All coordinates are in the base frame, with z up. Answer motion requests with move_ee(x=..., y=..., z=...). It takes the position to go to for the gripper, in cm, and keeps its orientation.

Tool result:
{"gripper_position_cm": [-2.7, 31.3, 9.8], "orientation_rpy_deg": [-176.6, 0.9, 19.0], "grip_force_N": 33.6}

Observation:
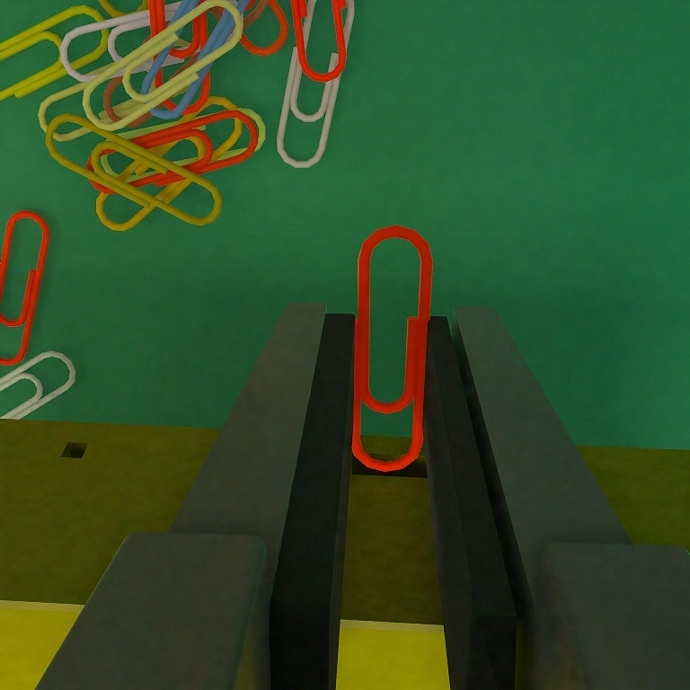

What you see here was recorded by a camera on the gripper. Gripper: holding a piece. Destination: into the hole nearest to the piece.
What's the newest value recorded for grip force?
33.6 N
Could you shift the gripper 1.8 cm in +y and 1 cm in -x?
move_ee(x=-3.7, y=33.1, z=9.8)
